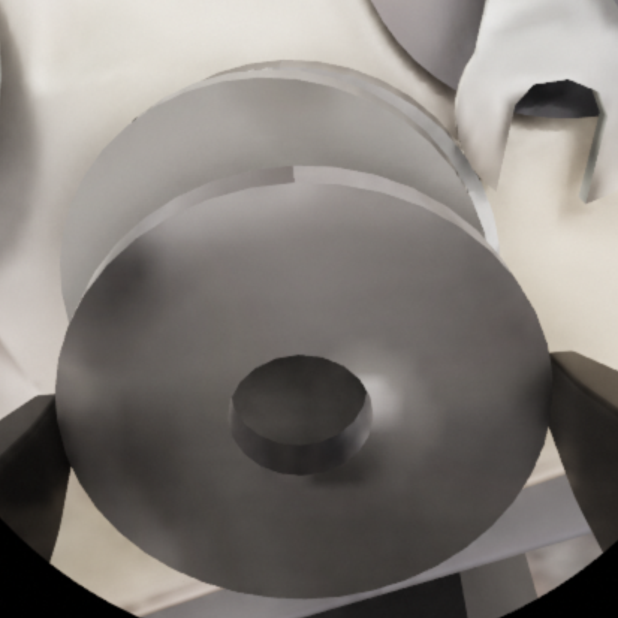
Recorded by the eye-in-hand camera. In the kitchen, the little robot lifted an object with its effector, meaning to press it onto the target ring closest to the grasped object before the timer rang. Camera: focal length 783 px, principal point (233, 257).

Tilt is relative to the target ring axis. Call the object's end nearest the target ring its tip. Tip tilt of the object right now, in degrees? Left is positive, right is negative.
+6°
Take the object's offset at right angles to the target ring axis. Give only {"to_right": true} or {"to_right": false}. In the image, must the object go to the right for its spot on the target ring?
{"to_right": false}
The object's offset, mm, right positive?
7 mm
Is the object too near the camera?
No
